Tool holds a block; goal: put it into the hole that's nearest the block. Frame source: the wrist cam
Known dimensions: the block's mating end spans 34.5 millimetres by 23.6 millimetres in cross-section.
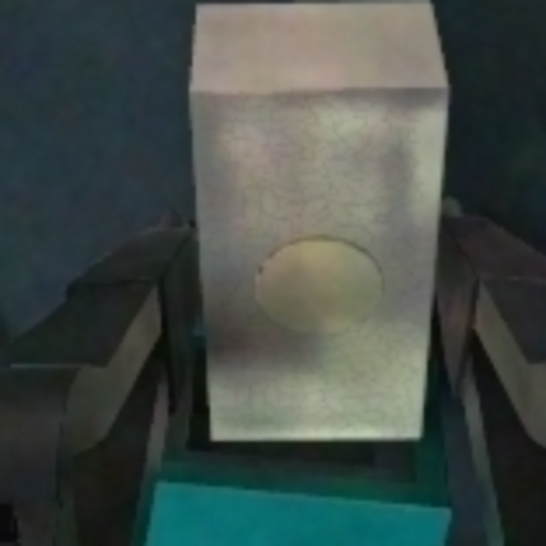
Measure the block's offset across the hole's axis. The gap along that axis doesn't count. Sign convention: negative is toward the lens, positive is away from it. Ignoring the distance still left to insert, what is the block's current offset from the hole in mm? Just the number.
-1.5
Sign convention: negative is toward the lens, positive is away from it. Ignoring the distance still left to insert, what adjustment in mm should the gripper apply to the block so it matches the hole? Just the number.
1.5
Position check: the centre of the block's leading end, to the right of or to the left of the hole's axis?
right
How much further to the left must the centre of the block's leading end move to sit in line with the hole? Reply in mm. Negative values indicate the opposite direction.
3.7
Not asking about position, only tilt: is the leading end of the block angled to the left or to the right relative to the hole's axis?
right
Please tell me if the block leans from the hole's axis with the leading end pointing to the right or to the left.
right
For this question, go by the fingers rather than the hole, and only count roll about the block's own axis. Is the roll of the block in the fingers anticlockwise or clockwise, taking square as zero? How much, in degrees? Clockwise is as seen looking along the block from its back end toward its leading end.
anticlockwise, 1.3 degrees
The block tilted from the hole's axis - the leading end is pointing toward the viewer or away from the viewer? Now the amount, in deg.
away, 1.6 degrees
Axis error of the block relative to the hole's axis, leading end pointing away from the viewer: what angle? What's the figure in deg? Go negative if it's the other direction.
1.6
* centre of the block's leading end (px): [313, 386]
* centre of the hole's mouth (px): [289, 405]
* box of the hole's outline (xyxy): [184, 346, 392, 469]
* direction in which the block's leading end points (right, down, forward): [0.03, 0.80, 0.60]
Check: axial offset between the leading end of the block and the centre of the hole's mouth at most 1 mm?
no
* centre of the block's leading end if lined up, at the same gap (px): [293, 376]
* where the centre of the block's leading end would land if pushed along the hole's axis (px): [309, 415]
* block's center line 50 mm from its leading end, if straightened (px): [351, 154]
